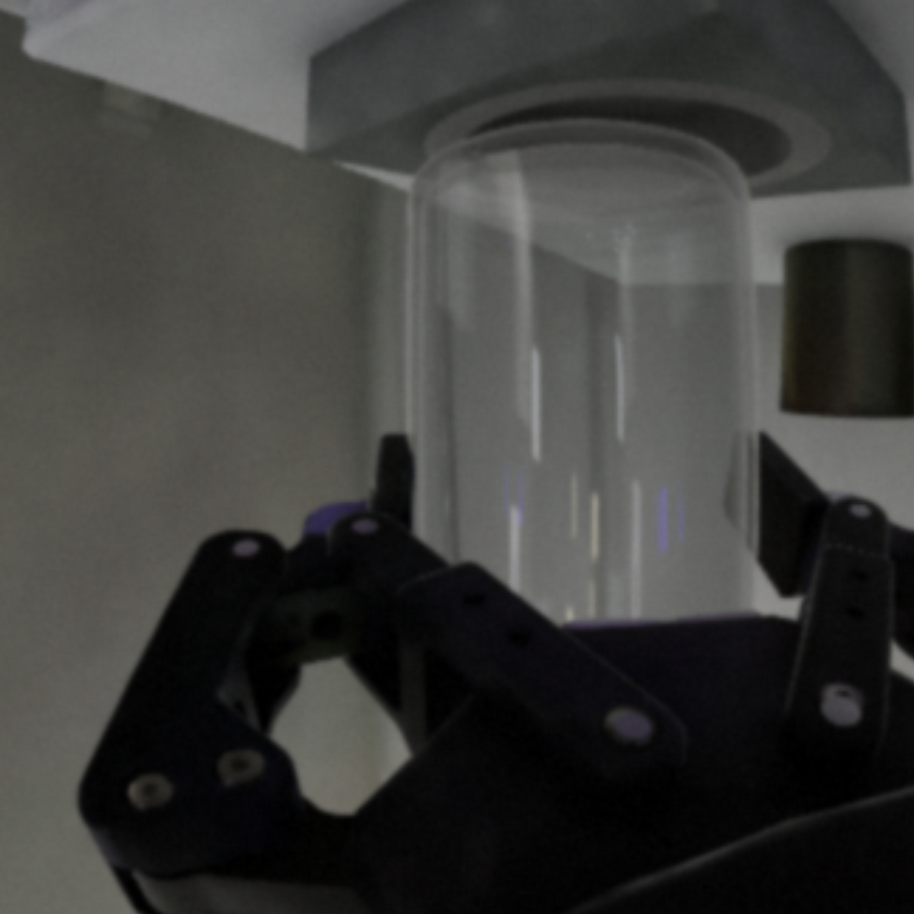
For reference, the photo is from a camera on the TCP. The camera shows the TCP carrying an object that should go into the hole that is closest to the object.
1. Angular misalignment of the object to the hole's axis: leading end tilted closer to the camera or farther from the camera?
farther
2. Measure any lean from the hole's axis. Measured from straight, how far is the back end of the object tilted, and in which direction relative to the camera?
4°, toward the camera
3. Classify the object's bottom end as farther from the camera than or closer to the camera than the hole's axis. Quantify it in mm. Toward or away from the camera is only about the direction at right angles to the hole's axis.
Unclear from this view: probably between 10.0 mm closer and 0.0 mm. I'd look again from closer, or from another side.
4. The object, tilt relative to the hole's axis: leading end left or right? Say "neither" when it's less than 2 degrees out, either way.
neither
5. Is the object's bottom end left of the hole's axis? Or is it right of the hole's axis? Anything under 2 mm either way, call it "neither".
left
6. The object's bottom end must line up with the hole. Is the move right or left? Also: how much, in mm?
right, 11.5 mm
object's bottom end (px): (577, 173)
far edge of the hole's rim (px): (624, 190)
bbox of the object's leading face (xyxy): [421, 113, 733, 214]
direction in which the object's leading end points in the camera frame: [-0.01, -1.00, -0.03]
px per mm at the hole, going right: 4.3
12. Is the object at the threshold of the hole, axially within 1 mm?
no
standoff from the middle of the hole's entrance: 6.6 mm
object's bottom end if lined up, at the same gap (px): (628, 180)
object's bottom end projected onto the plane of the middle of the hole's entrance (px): (576, 145)
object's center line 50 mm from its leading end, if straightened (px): (579, 398)
